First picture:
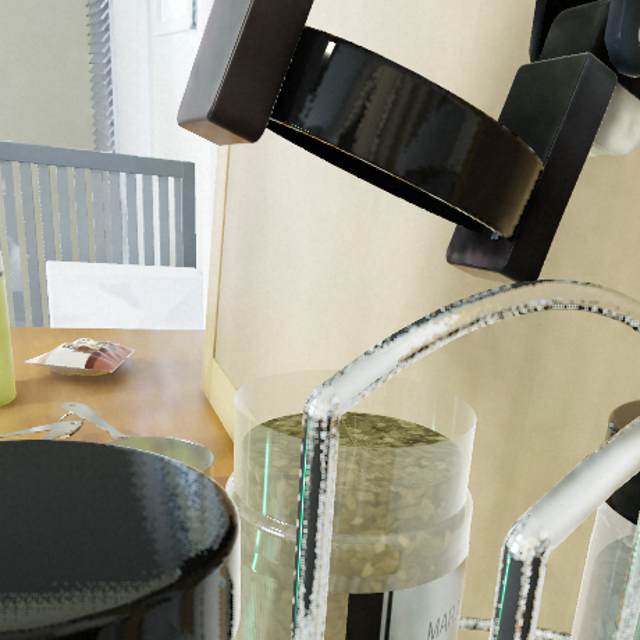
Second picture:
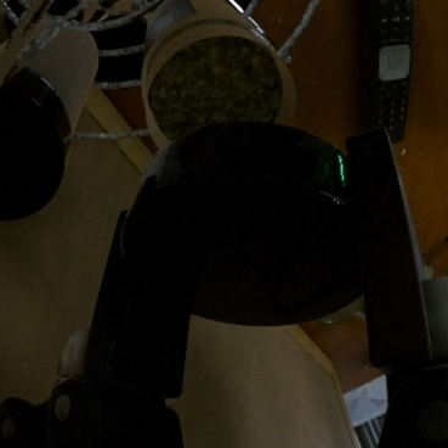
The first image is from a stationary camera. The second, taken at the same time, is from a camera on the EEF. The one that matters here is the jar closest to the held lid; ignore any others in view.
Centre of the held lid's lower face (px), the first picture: [381, 180]
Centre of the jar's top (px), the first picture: [355, 447]
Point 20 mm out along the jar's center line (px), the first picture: [363, 331]
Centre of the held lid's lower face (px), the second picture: [253, 217]
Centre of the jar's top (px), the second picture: [218, 99]
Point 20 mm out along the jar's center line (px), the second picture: [231, 132]
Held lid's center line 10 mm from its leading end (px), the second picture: [249, 261]
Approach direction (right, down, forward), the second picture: [-0.23, -0.61, 0.75]
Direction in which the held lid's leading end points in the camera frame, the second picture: [0.07, -0.74, 0.67]
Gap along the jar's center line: 43 mm
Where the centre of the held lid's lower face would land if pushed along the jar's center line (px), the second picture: [218, 120]
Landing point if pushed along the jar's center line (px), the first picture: [362, 434]
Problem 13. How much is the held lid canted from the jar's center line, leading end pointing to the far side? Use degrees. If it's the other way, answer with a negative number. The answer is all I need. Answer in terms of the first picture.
-7
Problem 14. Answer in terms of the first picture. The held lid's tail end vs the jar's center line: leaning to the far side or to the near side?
Far side
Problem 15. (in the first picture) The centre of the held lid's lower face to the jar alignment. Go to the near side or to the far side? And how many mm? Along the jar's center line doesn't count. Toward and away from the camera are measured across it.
7 mm to the near side
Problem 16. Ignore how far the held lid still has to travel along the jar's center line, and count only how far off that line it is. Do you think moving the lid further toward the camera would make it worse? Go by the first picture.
No
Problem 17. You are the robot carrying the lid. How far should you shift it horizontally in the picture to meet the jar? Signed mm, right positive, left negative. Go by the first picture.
-1 mm
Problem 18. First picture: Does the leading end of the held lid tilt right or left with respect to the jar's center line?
Left
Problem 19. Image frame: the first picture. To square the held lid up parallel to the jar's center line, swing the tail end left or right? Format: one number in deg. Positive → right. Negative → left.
-18
